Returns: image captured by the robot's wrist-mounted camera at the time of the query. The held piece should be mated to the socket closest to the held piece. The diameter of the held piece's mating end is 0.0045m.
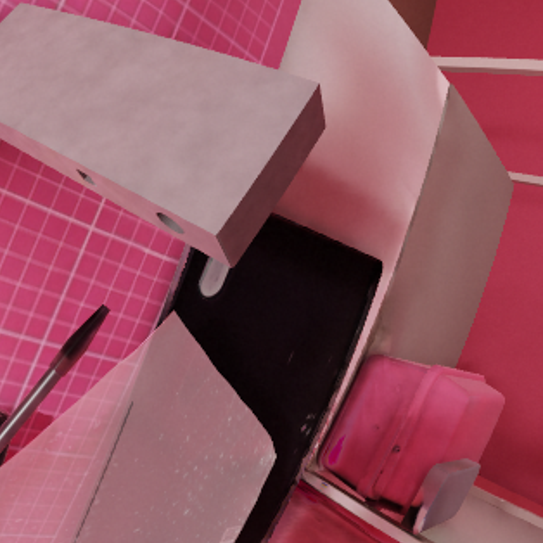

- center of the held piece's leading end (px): x=106, y=306
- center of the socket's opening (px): x=170, y=223
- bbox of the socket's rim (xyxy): [156, 212, 184, 234]
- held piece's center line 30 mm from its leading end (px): x=17, y=420
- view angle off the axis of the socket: 76°
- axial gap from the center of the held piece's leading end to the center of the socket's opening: 22.7 mm
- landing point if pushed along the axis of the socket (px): x=172, y=221
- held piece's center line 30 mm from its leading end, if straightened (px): x=15, y=419
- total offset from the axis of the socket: 2.8 mm
